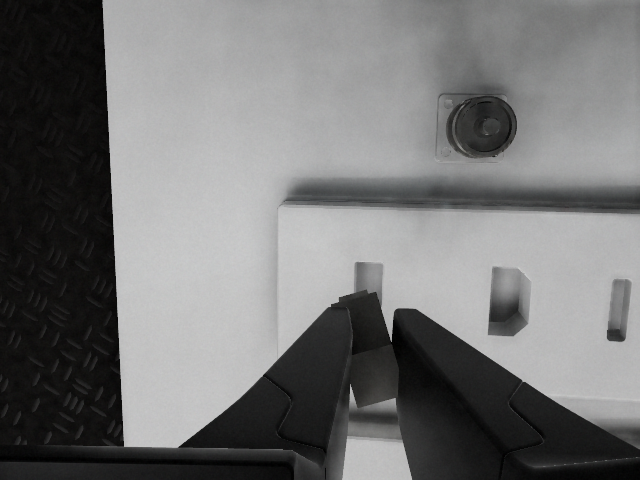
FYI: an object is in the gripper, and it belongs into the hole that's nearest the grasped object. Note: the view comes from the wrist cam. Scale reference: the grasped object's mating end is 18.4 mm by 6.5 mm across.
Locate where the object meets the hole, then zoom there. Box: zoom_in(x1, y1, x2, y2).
zoom_in(270, 230, 460, 420)
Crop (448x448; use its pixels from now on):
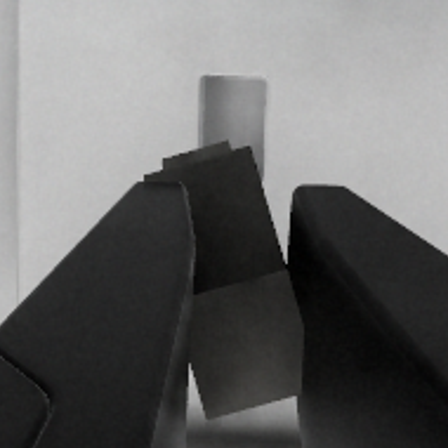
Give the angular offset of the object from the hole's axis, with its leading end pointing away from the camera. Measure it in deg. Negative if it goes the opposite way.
2.4
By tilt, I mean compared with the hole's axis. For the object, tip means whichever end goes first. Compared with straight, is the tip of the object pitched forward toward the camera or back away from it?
The tip is pitched back away from the camera.
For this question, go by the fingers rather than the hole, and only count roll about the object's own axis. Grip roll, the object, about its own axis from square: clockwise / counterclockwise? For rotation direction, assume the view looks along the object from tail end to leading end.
Counterclockwise
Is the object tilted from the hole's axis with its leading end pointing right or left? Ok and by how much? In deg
6.1 degrees left
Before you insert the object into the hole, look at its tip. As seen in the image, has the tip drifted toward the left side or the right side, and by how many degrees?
The left side, 6.1 degrees
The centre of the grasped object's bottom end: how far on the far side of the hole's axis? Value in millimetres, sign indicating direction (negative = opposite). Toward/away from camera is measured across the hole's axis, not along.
0.1
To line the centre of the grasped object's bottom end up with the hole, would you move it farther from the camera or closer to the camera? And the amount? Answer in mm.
0.1 mm closer
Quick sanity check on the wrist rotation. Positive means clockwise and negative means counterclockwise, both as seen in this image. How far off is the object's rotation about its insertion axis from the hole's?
-17.2°
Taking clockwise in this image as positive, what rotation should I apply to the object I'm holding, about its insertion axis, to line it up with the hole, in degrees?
+17.2°
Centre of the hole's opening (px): (230, 159)
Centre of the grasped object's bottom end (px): (221, 242)
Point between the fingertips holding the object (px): (223, 245)
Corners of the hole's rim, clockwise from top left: (199, 73), (267, 76), (261, 242), (195, 239)
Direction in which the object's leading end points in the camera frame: [0.00, -0.14, 0.99]
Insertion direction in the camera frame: [0.11, -0.17, 0.98]
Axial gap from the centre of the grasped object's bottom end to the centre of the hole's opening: 28.5 mm
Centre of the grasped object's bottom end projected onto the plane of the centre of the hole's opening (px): (231, 160)
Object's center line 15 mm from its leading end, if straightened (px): (214, 301)
